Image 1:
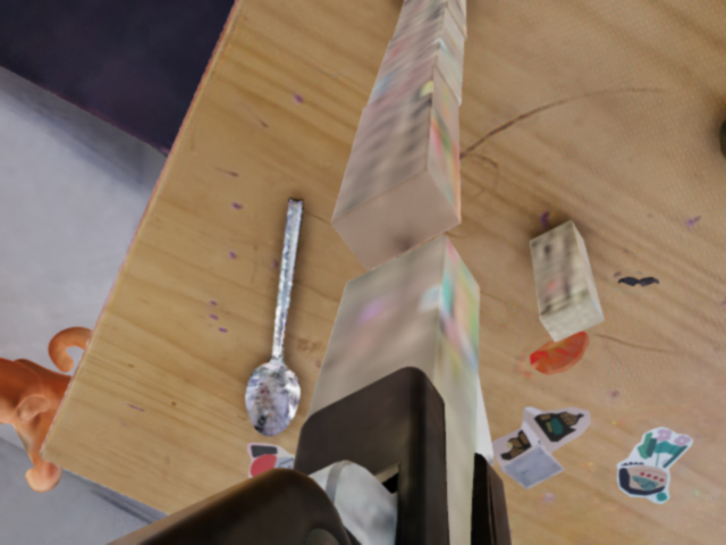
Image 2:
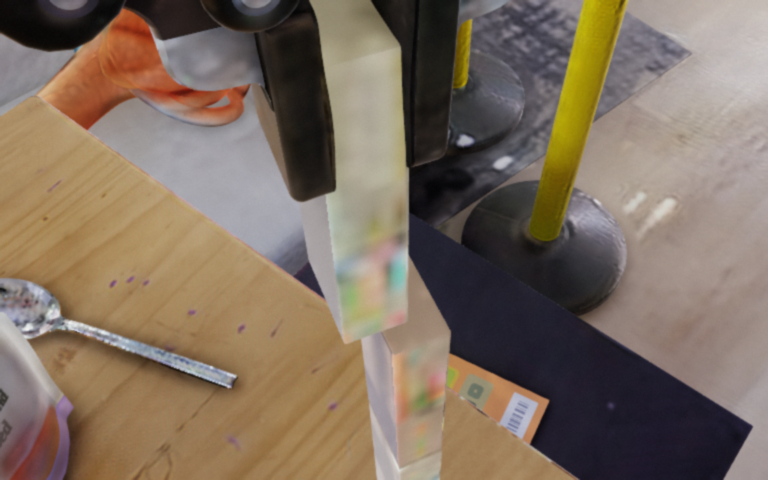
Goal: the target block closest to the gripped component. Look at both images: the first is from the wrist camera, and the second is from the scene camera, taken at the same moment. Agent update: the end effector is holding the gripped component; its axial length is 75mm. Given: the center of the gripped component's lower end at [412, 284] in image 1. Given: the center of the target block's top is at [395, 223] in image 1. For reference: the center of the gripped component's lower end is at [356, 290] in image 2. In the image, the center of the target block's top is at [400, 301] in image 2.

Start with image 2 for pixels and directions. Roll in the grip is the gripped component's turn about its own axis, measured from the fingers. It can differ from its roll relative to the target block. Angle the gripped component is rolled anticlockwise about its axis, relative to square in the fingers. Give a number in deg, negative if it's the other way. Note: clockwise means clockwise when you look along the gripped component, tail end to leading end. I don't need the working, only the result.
0
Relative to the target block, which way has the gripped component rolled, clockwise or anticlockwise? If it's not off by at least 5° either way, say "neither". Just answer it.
neither
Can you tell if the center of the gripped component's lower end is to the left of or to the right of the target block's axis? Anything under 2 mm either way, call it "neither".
Left
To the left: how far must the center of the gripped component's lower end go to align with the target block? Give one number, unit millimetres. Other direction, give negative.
-10.0
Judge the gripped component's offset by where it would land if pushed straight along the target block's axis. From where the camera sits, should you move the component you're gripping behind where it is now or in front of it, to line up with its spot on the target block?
Behind
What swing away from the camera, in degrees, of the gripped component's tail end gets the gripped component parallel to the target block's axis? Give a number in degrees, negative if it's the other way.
-1
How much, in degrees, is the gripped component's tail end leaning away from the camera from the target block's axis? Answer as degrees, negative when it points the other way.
1
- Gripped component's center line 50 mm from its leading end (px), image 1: [389, 450]
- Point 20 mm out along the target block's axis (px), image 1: [387, 270]
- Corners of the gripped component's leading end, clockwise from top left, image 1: [345, 281], [445, 232], [480, 287], [381, 331]
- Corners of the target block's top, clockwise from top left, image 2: [351, 272], [408, 251], [452, 332], [392, 356]
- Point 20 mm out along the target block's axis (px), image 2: [399, 253]
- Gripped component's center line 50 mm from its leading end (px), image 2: [342, 131]
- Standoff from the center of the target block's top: 10.0 mm
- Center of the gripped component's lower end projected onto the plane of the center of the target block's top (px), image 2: [359, 312]
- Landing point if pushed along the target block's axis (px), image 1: [414, 260]
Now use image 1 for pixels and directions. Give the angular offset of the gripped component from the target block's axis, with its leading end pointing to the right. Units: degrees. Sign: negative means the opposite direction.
1
